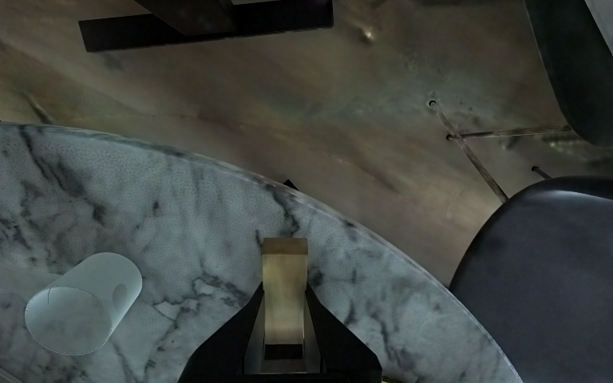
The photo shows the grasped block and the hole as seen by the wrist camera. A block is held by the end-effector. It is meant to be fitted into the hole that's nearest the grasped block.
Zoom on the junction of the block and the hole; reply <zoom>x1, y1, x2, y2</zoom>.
<zoom>190, 190, 380, 380</zoom>
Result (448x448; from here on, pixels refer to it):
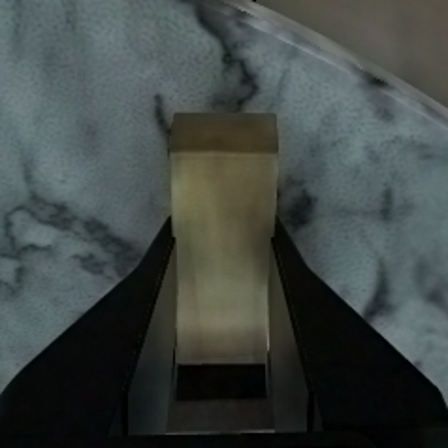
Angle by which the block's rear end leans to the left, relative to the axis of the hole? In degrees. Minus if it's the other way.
-1
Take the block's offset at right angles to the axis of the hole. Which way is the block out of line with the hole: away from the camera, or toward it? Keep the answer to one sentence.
It is out of line away from the camera.
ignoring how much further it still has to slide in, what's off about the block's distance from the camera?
it's too far
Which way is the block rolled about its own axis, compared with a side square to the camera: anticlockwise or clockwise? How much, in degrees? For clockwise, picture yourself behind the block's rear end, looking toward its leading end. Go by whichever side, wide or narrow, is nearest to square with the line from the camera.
1 deg clockwise
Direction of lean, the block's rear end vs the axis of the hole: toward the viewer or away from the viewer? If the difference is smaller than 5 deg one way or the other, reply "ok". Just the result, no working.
Away
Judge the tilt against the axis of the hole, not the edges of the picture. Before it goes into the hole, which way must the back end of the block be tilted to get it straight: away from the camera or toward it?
The back end must be tilted 10° toward the camera.
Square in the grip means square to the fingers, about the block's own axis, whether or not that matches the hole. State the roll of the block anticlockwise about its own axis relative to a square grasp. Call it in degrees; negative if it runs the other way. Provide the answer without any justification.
-1
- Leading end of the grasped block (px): (223, 342)
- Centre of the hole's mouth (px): (221, 370)
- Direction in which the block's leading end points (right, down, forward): [-0.04, 0.87, 0.50]
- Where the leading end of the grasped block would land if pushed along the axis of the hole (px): (223, 349)
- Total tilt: 10 deg
